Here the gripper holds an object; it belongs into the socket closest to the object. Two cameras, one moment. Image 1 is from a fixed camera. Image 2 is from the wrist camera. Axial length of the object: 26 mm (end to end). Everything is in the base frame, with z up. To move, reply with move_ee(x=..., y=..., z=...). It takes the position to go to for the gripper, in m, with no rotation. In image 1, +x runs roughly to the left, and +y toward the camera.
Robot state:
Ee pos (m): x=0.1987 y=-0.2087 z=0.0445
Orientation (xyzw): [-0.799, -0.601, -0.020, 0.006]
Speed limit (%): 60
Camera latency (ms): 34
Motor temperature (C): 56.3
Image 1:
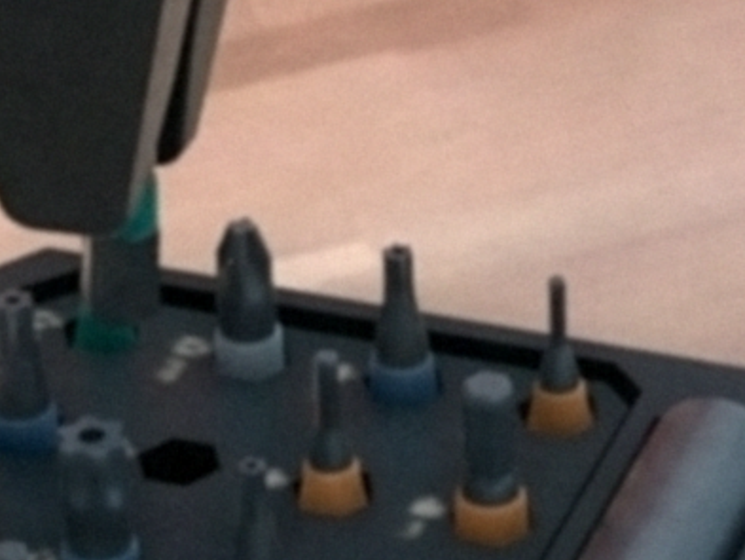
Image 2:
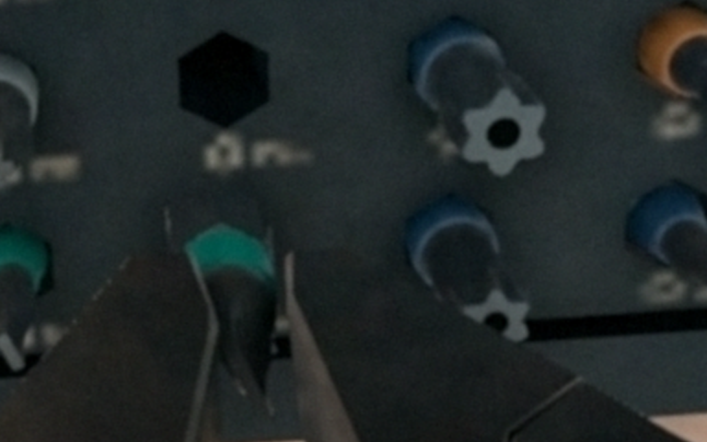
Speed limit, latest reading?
60%
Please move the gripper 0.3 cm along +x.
move_ee(x=0.2017, y=-0.2087, z=0.0445)
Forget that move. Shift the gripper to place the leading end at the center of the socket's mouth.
move_ee(x=0.1938, y=-0.2045, z=0.0311)
